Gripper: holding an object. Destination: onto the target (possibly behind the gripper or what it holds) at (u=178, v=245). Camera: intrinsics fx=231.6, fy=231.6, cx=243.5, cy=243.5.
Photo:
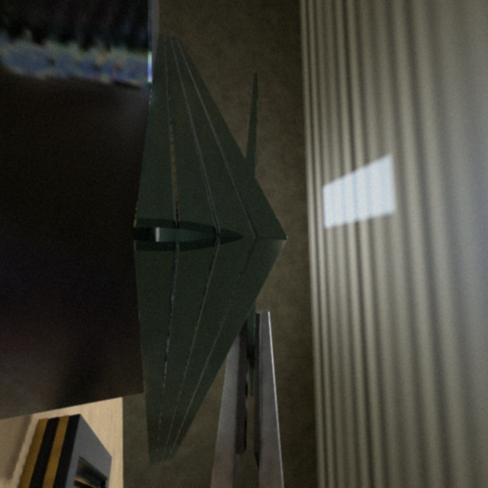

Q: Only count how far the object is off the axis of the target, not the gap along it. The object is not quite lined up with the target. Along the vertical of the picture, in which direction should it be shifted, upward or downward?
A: Downward
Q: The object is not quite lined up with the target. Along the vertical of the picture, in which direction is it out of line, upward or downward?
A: Upward
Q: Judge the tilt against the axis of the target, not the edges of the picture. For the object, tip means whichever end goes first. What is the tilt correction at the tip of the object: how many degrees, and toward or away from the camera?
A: 24° toward the camera
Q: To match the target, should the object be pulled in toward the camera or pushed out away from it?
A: Pulled in
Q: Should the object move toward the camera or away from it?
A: toward
